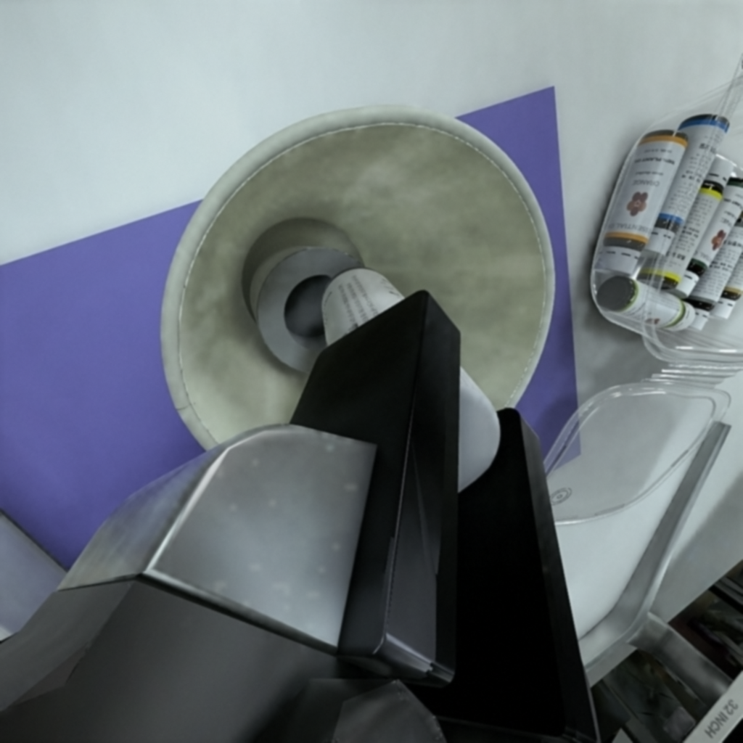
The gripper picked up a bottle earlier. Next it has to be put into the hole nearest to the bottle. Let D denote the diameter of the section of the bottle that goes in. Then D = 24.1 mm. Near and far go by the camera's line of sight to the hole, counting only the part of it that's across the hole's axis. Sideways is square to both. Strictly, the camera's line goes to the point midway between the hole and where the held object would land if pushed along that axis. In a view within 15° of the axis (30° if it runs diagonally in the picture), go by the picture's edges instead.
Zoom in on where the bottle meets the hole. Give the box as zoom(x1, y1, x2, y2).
zoom(260, 200, 490, 430)
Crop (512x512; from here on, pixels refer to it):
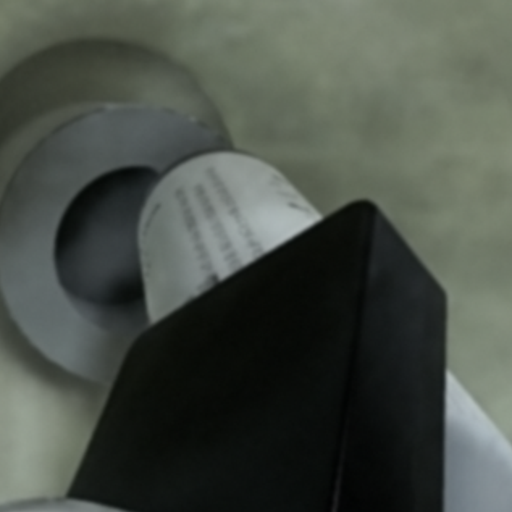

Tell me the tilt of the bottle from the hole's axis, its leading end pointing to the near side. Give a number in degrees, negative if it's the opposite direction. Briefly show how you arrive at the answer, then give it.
Leading end at (217,227)
10 mm back along its center line: (227,245)
If it were straight, that would be at (240,237)
The difference has a component of 7.0 px to the near side
At about 6.78 px/mm, that's 7.0 / 6.78 = 1.0 mm
Its rear end leans asin(1.0 / 10) = 6° that way, so its leading end points to the far side
Answer: -6

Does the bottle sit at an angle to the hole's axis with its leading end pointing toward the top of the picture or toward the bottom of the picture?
Up

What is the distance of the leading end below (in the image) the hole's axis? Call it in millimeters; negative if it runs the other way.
-9.7

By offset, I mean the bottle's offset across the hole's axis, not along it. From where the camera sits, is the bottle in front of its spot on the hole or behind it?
behind

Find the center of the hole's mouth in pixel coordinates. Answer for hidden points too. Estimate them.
(141,254)

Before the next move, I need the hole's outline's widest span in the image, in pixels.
172 px

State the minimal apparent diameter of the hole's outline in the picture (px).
166 px

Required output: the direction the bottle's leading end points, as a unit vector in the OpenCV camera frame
[-0.17, -0.43, 0.89]

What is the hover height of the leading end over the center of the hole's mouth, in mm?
14.6 mm

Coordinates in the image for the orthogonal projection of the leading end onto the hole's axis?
(164,271)

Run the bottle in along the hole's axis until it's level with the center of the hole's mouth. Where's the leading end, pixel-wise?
(189,213)
